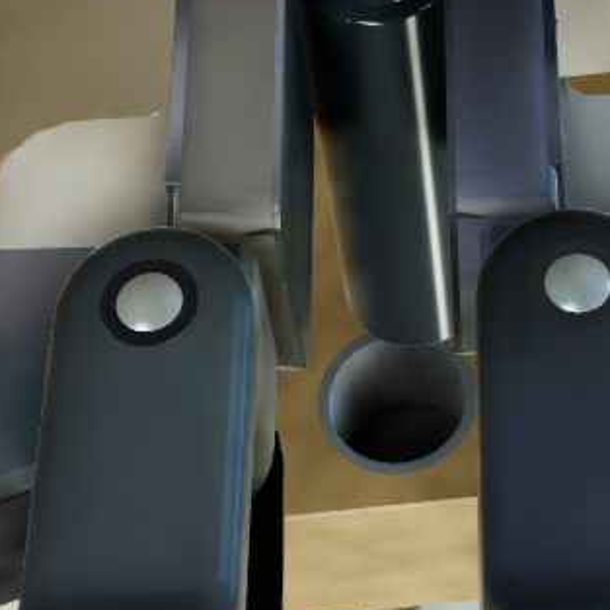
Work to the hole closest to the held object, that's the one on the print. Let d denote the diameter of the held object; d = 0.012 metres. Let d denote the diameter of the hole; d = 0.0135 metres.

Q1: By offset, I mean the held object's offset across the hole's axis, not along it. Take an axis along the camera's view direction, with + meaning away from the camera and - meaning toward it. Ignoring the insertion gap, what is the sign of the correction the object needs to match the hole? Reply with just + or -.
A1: +
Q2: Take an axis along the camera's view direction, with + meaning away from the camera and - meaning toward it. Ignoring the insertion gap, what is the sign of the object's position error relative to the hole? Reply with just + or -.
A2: -
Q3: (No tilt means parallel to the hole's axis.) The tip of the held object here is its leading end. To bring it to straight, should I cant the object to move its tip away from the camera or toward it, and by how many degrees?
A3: Tip away from the camera, 4°
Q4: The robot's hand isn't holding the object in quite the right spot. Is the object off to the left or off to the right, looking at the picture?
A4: It's off to the right.
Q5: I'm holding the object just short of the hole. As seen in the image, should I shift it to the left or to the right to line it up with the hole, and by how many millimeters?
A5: To the left, 3 mm
